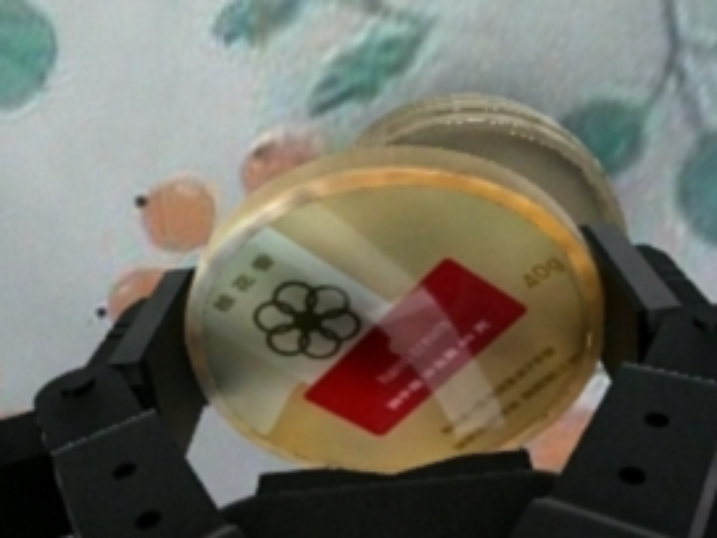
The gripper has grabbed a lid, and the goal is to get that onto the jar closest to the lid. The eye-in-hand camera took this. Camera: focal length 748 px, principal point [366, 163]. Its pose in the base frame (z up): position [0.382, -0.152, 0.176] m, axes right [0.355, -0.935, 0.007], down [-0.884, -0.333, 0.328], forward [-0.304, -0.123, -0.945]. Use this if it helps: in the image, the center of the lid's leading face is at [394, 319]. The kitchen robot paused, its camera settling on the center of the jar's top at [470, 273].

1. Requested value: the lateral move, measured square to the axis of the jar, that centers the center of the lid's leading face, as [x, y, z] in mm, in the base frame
[1.6, -18.9, 0.0]
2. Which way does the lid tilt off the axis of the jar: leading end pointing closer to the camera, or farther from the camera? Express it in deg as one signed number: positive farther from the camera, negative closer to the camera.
-12
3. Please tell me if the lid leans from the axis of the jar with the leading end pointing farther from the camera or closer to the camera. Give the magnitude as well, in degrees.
closer, 12°
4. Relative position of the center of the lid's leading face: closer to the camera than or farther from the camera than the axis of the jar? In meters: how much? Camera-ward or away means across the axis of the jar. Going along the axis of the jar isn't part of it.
closer, 0.0087 m
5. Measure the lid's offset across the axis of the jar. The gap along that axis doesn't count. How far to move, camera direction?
8.7 mm away from the camera.
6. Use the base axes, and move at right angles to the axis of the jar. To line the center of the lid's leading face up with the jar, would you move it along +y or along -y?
-y
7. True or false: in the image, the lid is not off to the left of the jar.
False
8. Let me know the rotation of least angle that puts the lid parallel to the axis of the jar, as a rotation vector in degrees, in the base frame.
[-5, 11, 0]
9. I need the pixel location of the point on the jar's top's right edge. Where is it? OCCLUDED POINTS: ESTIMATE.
[631, 244]
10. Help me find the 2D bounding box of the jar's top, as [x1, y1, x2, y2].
[310, 119, 631, 408]
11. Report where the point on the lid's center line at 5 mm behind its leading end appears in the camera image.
[395, 339]
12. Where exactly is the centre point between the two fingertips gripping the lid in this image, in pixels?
[392, 286]
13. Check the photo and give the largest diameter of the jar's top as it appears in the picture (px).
322 px
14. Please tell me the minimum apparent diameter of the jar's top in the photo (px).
284 px
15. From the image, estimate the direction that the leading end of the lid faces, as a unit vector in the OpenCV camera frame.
[-0.02, -0.51, 0.86]
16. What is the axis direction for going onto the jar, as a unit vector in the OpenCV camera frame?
[-0.01, -0.33, 0.94]
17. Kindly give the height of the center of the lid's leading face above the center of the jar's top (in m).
0.0281 m
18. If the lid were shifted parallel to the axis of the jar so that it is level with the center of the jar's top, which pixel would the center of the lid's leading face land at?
[388, 253]
